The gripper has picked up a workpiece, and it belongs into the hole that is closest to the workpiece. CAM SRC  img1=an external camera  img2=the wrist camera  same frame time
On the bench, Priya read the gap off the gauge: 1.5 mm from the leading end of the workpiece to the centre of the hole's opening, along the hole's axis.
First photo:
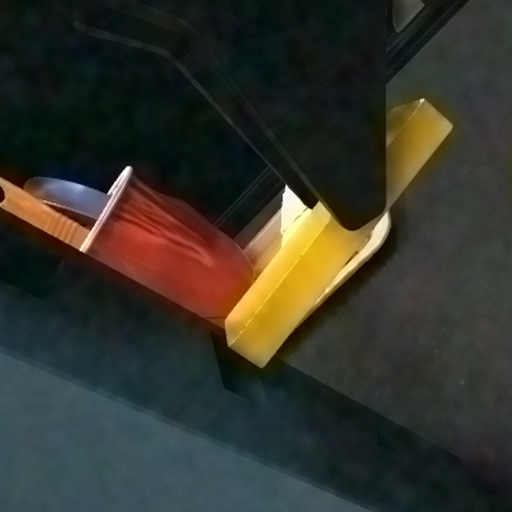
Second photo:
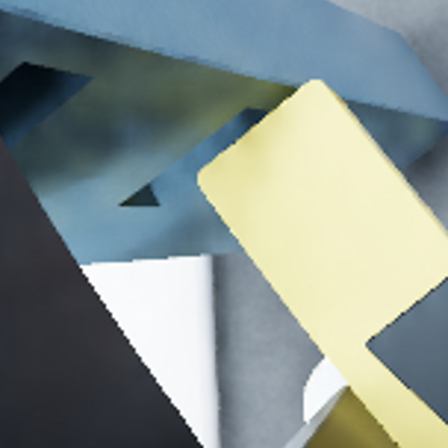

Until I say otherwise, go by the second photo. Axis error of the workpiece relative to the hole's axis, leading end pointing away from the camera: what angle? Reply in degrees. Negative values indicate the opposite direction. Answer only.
-2
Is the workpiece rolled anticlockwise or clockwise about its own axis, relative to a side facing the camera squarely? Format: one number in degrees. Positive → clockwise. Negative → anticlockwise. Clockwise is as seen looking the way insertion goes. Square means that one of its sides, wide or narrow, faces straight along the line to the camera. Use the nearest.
-8
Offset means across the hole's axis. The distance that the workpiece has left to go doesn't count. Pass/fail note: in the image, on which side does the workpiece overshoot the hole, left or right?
Right
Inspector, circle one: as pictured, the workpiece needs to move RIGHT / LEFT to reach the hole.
Left
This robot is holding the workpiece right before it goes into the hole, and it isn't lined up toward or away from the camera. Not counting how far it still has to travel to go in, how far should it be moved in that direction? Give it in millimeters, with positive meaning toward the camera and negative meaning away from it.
-2.6 mm
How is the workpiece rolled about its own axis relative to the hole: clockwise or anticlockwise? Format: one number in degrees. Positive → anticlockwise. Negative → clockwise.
-11
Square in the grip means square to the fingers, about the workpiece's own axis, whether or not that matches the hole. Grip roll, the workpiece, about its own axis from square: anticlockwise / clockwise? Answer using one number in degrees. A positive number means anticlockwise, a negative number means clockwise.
-9
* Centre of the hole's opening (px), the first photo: (238, 367)
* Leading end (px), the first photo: (240, 344)
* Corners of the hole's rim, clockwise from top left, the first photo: (209, 329), (250, 351), (272, 411), (224, 388)
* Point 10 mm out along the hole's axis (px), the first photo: (263, 335)
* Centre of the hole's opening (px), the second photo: (200, 160)
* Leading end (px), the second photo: (262, 129)
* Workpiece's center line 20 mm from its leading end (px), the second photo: (340, 230)
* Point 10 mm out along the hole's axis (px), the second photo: (231, 213)
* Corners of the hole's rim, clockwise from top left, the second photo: (116, 206), (247, 107), (284, 113), (160, 206)
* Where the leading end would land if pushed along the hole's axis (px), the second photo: (258, 121)
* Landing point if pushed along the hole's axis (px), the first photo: (237, 349)
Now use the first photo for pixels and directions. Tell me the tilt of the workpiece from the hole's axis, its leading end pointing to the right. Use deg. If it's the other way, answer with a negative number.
-1
